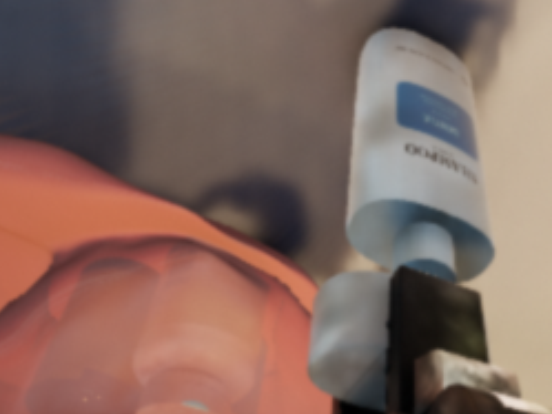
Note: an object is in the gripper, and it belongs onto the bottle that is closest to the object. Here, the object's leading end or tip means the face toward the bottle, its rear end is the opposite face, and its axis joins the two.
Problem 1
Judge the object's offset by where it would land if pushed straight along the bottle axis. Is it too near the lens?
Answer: Yes
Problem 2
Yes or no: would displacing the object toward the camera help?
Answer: No
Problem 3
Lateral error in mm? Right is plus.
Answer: -5.8 mm
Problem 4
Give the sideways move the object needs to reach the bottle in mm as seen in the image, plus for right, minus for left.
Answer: +5.8 mm
